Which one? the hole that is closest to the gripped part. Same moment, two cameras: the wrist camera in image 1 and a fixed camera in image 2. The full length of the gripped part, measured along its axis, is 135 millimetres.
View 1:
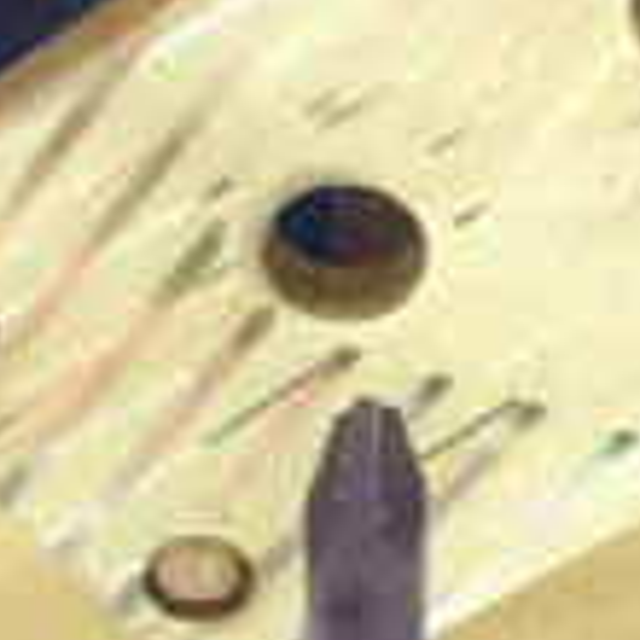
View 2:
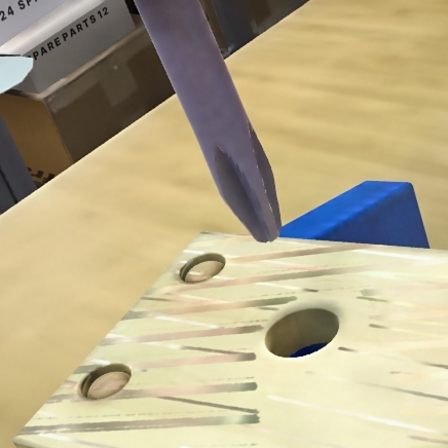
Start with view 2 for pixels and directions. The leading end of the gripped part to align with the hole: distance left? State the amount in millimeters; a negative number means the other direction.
0.4

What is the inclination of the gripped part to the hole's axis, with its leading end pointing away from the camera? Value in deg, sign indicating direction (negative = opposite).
1

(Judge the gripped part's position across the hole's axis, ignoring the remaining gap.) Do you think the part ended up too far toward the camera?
Yes

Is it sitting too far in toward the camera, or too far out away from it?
Too far in toward the camera

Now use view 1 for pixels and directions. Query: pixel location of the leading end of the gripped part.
(369, 413)

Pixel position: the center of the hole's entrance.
(345, 255)

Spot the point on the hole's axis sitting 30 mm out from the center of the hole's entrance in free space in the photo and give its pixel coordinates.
(338, 457)

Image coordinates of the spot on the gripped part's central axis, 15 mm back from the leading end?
(366, 533)

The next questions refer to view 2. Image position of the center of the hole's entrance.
(301, 331)

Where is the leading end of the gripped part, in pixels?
(270, 236)

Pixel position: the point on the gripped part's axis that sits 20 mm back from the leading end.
(229, 144)

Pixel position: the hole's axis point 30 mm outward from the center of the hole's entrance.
(255, 202)

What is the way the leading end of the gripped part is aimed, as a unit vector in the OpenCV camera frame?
[0.36, 0.75, 0.55]

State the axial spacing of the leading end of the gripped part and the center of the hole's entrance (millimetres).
23.8

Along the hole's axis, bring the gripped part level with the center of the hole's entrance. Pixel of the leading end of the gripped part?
(306, 338)

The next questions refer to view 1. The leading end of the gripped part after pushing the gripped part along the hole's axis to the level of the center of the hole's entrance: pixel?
(373, 256)

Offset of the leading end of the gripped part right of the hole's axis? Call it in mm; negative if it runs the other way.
2.4

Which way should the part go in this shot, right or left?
It should go left.
